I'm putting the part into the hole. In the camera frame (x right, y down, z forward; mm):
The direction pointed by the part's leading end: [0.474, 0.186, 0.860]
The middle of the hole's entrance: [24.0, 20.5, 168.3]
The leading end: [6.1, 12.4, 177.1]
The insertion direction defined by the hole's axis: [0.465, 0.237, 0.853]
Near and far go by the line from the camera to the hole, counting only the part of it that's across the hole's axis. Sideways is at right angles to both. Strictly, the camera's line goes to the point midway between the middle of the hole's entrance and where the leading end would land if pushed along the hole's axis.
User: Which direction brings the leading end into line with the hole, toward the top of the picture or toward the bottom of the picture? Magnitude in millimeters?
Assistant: 1.4 mm down
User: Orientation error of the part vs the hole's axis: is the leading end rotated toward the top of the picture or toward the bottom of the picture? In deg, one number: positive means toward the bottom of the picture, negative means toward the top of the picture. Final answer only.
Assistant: -3
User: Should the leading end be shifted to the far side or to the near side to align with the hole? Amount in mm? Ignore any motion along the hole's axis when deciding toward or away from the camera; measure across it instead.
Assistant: 21.3 mm to the near side
